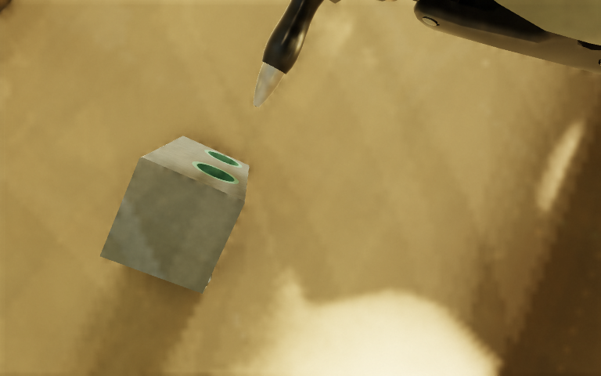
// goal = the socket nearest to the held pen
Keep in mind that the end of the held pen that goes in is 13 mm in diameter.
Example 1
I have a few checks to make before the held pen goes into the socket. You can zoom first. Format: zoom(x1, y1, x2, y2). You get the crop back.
zoom(110, 0, 370, 260)
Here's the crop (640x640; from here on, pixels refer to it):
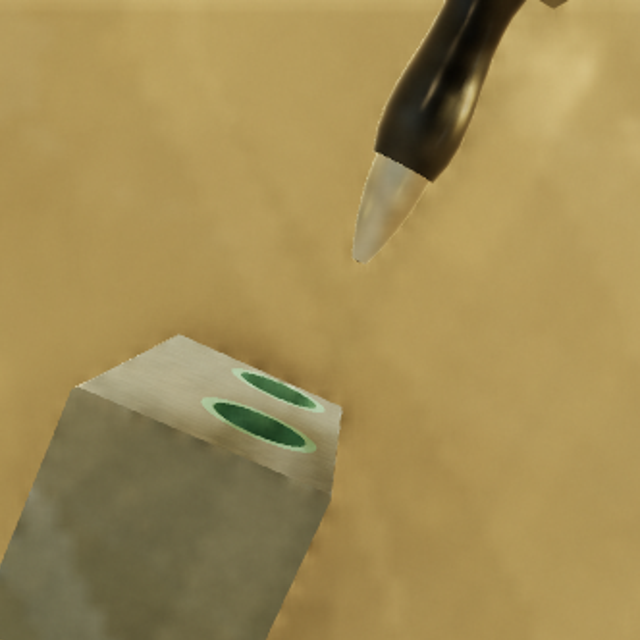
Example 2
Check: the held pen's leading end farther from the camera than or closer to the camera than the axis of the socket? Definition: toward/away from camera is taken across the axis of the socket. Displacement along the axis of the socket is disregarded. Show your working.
Leading end at (358, 262), socket at (260, 424)
Gap along the axis ≈ 33.1 mm
Pushed straight in, it lands at (278, 439)
Its miss has a component of 6.6 px closer to the camera
Scale that way ≈ 1.28 px/mm
Offset = 6.6 / 1.28 = 5.2 mm
=> closer
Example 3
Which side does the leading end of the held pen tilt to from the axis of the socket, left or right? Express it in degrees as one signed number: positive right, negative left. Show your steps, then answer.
Leading end at (358, 262)
30 mm back along its center line: (439, 90)
If it were straight, that would be at (435, 90)
The difference has a component of 3.7 px right
At about 6.38 px/mm, that's 3.7 / 6.38 = 0.6 mm
Its back end leans asin(0.6 / 30) = 1° that way, so its leading end points left
=> -1
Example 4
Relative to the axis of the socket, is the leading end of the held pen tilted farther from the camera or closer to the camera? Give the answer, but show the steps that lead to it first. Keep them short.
Leading end at (358, 262)
30 mm back along its center line: (439, 90)
If it were straight, that would be at (435, 90)
The difference has a component of 1.6 px closer to the camera
At about 1.1 px/mm, that's 1.6 / 1.1 = 1.5 mm
Its back end leans asin(1.5 / 30) = 3° that way, so its leading end points farther from the camera
=> farther
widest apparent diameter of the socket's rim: 101 px
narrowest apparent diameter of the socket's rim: 22 px
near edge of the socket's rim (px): (254, 434)
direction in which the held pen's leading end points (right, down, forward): [-0.46, 0.87, 0.20]
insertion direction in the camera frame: [-0.43, 0.89, 0.16]
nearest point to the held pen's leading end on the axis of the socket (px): (337, 251)
